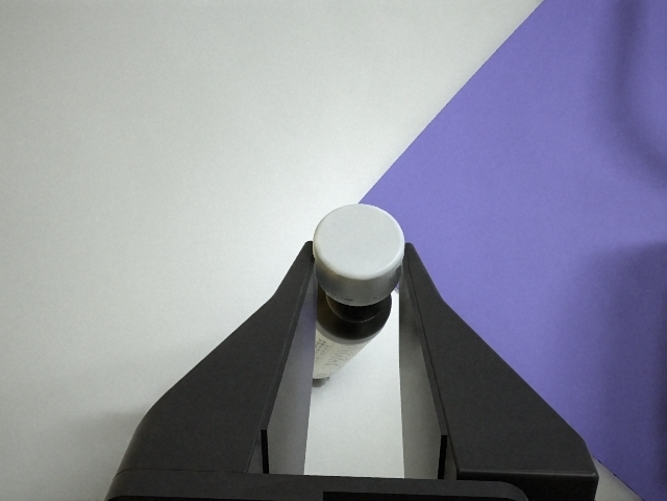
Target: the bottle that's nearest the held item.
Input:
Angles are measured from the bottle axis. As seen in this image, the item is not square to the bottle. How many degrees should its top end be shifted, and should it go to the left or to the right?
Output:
12 degrees, to the right

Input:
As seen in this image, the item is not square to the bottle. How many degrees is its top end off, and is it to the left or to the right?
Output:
12 degrees, to the left

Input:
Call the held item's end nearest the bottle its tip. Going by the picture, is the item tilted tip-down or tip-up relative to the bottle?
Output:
tip-down

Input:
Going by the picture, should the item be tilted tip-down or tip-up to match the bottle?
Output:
tip-up

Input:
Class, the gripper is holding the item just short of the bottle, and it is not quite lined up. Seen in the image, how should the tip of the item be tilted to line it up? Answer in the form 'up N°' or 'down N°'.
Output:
up 12°

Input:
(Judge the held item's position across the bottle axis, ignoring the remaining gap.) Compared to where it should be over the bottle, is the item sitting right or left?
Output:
left

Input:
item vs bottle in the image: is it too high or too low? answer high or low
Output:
high

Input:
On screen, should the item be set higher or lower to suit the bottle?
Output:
lower
